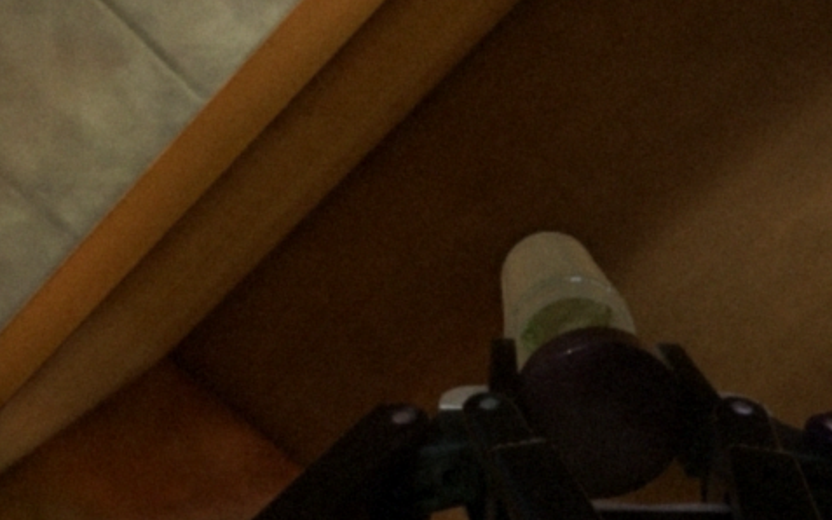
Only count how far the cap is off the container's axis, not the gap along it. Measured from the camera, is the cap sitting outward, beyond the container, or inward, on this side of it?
Outward
